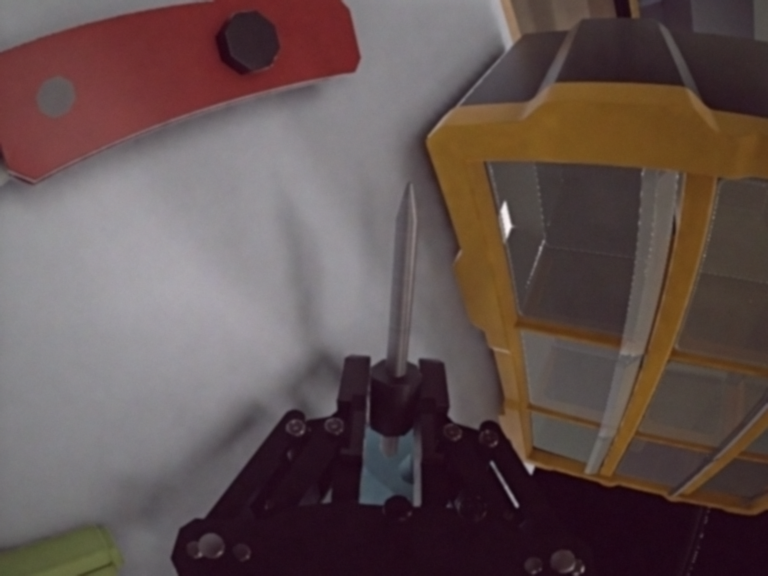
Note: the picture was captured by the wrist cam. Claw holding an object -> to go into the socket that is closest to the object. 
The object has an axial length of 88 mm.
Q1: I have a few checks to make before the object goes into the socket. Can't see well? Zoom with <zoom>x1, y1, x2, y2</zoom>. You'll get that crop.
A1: <zoom>250, 310, 500, 560</zoom>
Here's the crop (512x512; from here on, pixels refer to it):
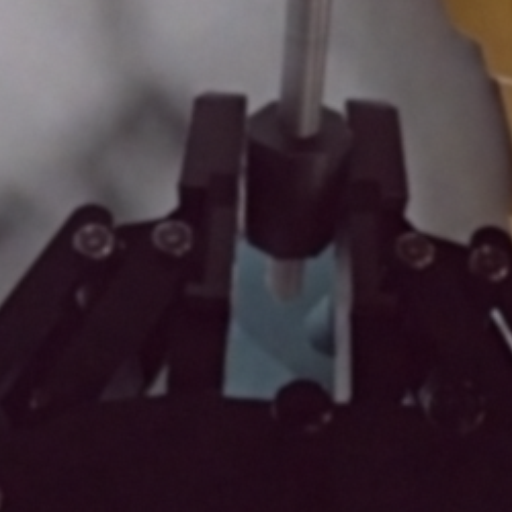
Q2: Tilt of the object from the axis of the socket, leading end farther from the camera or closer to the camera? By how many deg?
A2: Farther, 1.1 degrees
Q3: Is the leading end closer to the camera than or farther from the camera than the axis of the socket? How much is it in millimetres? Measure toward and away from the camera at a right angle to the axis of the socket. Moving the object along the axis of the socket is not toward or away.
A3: Closer, 2 mm
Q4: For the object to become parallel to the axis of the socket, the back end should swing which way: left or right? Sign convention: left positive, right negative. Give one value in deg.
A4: +7.8
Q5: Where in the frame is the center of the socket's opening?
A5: [357, 324]
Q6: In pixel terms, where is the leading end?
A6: [283, 296]
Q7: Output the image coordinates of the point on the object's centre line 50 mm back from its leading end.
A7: [306, 30]
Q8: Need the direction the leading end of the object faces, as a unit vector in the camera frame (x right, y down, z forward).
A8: [-0.05, 0.93, 0.37]
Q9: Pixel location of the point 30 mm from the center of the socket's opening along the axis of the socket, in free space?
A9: [352, 193]
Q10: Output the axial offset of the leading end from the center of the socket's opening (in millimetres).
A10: 10 mm
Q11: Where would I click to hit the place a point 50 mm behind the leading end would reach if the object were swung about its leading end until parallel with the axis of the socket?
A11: [254, 27]
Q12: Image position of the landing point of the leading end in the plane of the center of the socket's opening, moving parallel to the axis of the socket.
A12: [288, 336]
